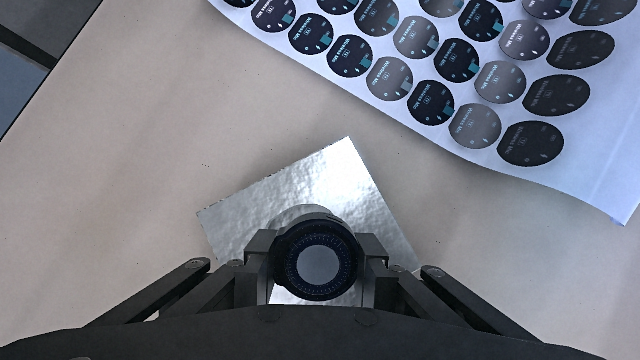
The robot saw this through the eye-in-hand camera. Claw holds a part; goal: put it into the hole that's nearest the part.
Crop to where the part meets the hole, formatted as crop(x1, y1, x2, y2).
crop(230, 140, 420, 330)
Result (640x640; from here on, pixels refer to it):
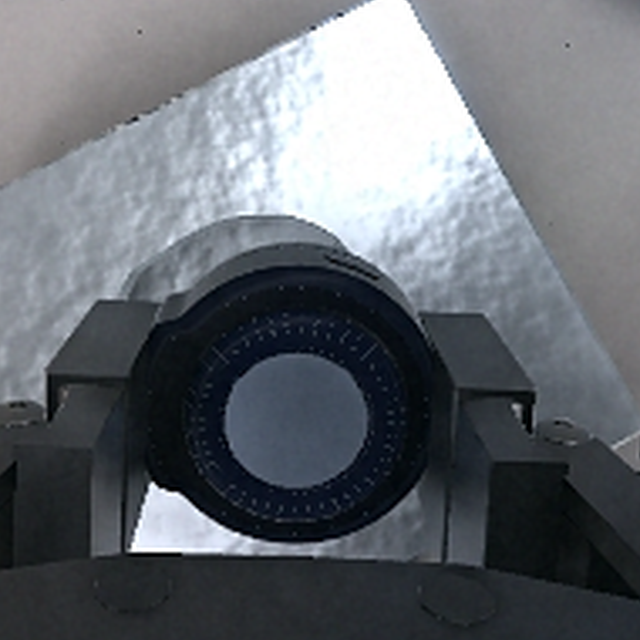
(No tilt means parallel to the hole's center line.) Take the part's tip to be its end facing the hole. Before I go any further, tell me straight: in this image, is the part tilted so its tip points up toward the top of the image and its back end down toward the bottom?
Yes
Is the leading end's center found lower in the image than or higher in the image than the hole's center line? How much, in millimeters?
Lower, 2 mm
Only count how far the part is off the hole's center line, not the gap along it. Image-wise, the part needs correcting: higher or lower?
Higher
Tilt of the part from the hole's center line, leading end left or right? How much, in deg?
Left, 1°
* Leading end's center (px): x=287, y=369
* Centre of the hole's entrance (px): x=249, y=350
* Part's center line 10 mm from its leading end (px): x=286, y=411
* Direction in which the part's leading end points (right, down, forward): [-0.01, -0.15, 0.99]
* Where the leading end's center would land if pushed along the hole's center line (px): x=288, y=363
